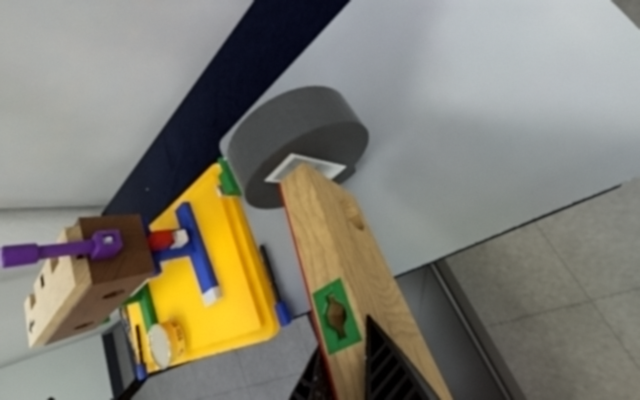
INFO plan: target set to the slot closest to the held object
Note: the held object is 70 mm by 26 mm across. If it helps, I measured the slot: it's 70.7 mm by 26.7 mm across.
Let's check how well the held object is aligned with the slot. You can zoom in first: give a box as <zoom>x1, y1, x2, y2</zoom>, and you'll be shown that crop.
<zoom>190, 120, 450, 380</zoom>
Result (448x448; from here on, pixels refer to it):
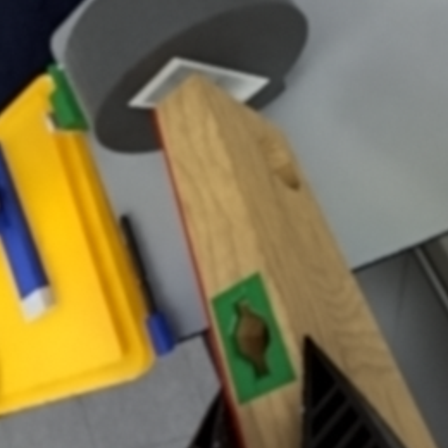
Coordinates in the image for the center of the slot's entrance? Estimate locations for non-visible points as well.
(207, 90)
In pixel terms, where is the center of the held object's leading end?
(223, 120)
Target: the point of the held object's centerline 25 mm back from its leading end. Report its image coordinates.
(240, 162)
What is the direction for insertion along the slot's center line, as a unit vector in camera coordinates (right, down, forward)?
[-0.48, -0.83, 0.30]
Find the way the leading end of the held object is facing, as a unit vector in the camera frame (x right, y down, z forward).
[-0.28, -0.76, 0.59]
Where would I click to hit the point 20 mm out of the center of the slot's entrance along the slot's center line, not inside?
(227, 124)
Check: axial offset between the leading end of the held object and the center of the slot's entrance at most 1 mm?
no
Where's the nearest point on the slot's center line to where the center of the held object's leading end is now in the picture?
(226, 122)
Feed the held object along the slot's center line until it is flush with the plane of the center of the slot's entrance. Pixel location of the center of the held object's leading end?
(205, 88)
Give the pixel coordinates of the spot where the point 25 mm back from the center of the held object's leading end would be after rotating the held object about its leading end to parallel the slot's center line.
(250, 165)
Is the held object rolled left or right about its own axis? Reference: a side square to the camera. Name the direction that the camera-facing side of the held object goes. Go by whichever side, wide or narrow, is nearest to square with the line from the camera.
left
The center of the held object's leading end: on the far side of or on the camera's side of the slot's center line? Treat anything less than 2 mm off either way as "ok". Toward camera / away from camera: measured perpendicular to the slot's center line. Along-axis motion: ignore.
camera's side
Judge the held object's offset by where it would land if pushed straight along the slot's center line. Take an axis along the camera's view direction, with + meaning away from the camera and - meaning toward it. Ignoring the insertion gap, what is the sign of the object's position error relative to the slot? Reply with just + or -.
-
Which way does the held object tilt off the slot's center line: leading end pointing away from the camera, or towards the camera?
away
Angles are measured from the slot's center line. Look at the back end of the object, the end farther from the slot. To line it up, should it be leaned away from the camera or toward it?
Away
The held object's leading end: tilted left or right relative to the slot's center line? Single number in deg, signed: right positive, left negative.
7
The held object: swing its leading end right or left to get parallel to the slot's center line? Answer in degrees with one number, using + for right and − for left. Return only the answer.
-7
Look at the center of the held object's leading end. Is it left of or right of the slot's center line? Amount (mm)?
0.5 mm left
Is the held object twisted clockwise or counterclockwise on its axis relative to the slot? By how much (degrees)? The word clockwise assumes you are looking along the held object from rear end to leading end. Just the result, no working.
6° clockwise
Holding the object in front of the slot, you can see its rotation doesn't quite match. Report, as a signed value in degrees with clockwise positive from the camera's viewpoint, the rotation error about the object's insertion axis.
+6 degrees
